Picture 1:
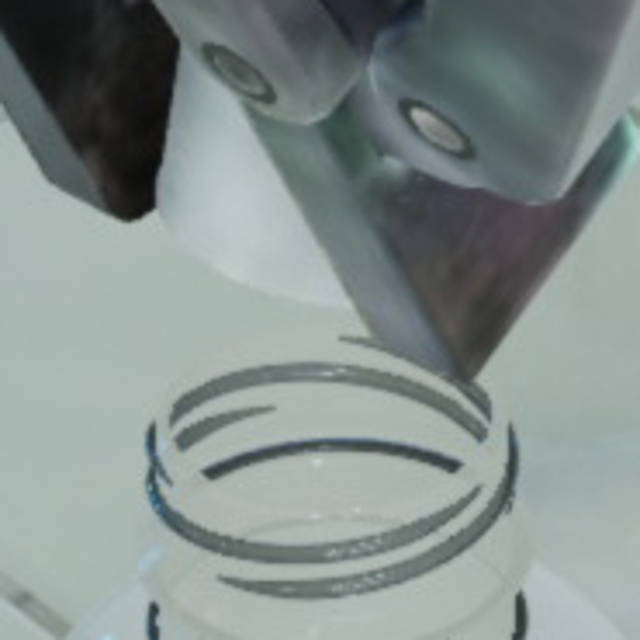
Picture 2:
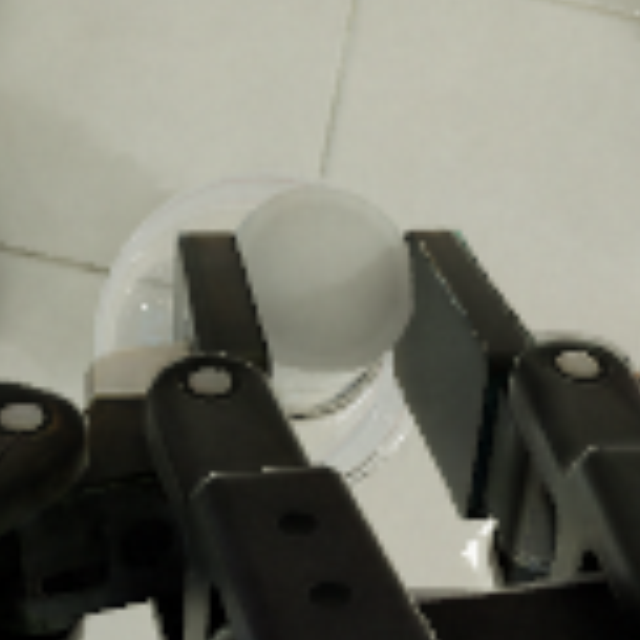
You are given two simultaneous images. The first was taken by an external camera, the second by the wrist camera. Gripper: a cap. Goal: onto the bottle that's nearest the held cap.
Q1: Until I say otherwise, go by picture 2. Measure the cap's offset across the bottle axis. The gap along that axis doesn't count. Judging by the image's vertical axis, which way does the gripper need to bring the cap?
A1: Down
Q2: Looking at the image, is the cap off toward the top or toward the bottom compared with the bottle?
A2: It's off toward the top of the image.
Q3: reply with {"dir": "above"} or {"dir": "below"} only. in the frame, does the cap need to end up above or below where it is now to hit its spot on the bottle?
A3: {"dir": "below"}
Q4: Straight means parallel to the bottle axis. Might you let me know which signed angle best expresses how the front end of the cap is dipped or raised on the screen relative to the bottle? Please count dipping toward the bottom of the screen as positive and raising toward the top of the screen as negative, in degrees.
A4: +9.5°
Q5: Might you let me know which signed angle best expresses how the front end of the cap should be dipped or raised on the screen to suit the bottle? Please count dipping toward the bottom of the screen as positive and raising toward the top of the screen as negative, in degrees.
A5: -9.5°
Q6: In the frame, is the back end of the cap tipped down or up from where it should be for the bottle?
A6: up
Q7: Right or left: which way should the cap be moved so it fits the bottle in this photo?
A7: right
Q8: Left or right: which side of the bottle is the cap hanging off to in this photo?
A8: left
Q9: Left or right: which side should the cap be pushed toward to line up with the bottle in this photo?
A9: right
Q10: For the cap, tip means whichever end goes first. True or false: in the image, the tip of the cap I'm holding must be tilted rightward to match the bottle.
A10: True
